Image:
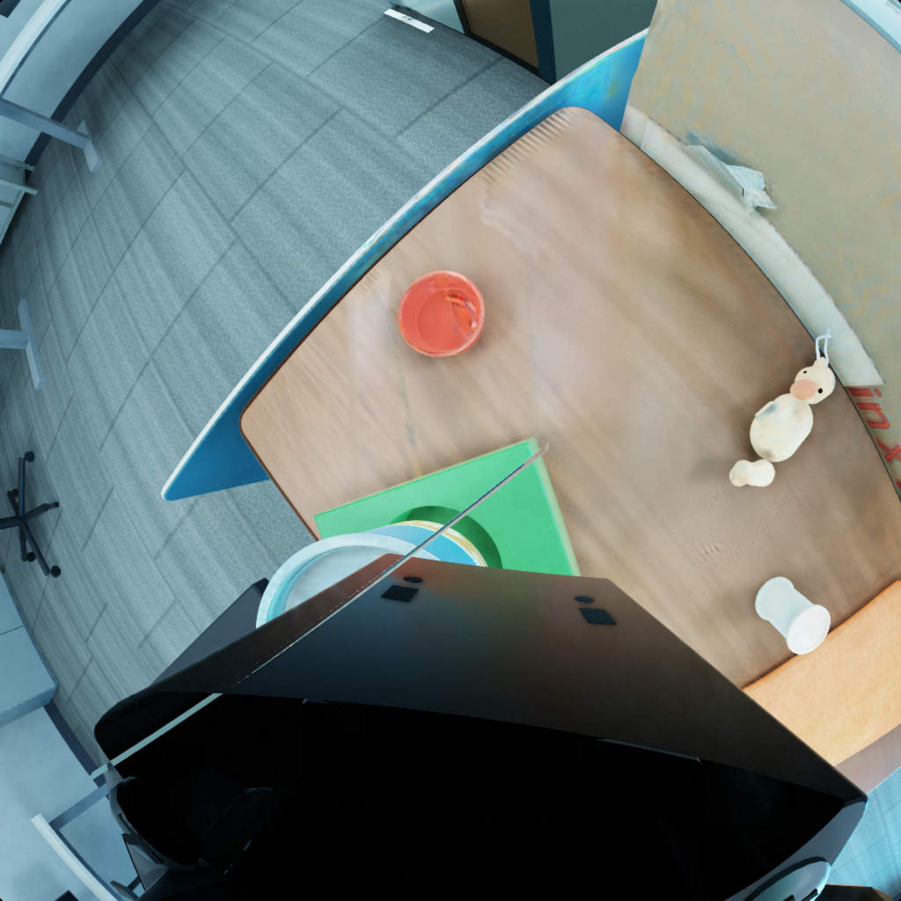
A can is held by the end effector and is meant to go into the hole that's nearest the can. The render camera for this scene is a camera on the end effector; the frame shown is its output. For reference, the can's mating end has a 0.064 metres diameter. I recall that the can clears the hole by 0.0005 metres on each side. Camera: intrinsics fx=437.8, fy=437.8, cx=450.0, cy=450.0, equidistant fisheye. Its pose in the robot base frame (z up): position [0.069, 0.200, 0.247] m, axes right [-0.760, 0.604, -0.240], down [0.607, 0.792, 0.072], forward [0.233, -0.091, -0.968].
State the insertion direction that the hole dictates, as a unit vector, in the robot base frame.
[0.00, 0.00, -1.00]
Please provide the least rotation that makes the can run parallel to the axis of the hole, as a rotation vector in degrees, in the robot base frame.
[-3, 12, 0]
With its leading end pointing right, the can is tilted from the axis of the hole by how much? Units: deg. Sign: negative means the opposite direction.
-8
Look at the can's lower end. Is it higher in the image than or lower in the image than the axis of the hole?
Lower
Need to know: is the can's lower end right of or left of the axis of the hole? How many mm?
0 mm
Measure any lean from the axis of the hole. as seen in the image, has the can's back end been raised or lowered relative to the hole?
it's been raised.
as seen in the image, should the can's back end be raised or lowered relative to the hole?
it should be lowered.
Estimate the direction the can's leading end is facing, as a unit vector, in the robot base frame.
[0.21, 0.06, -0.98]
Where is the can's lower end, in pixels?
[418, 594]
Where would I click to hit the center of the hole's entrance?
[436, 570]
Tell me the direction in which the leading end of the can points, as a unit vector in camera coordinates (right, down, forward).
[0.10, 0.10, 0.99]
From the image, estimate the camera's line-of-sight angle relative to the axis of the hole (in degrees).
25 degrees
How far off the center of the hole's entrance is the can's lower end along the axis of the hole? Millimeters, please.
28 mm
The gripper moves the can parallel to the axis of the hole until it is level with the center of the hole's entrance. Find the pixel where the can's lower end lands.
[436, 572]
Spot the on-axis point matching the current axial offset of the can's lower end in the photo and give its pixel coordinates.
[418, 592]
